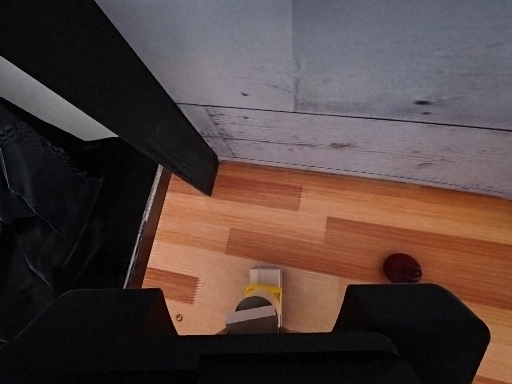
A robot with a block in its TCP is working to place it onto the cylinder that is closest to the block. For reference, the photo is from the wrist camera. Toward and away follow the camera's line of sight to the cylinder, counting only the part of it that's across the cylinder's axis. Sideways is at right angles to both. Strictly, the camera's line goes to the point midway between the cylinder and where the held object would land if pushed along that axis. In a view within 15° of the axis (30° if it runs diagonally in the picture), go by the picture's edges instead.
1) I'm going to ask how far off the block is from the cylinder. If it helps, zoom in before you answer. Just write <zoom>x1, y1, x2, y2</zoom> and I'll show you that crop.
<zoom>190, 244, 330, 384</zoom>
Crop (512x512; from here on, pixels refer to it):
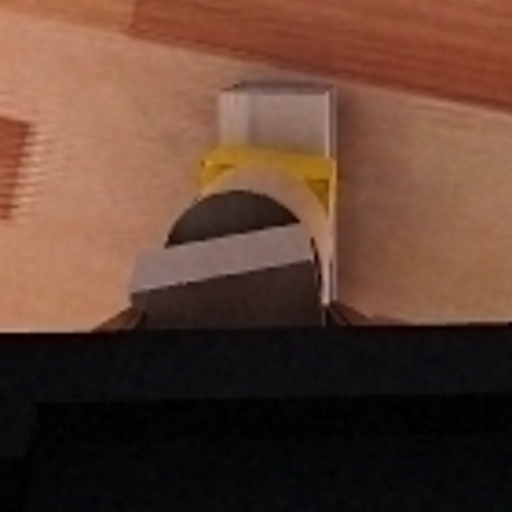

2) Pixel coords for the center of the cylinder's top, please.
(239, 278)

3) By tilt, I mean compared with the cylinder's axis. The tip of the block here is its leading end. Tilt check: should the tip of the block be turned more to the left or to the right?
right

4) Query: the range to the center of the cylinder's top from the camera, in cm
18.1 cm

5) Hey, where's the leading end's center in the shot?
(235, 323)

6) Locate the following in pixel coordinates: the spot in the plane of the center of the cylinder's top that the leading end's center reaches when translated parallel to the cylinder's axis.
(242, 308)

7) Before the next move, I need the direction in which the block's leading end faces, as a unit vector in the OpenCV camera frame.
[-0.02, 0.06, 1.00]

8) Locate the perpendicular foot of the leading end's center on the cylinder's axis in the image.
(232, 291)

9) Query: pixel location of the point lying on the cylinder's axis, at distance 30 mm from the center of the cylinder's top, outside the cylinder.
(209, 335)

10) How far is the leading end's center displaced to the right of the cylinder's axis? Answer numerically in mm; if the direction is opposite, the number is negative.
3

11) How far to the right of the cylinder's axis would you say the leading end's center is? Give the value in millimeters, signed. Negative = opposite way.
3

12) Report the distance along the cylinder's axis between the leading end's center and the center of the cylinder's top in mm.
8 mm

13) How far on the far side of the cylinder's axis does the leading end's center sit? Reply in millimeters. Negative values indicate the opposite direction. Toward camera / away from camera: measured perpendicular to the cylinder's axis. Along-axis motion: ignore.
4

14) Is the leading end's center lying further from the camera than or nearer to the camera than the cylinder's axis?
further

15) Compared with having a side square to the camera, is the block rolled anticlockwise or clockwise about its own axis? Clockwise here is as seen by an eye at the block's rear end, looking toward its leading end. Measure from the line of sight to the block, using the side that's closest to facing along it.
anticlockwise

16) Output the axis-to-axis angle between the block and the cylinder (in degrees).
13
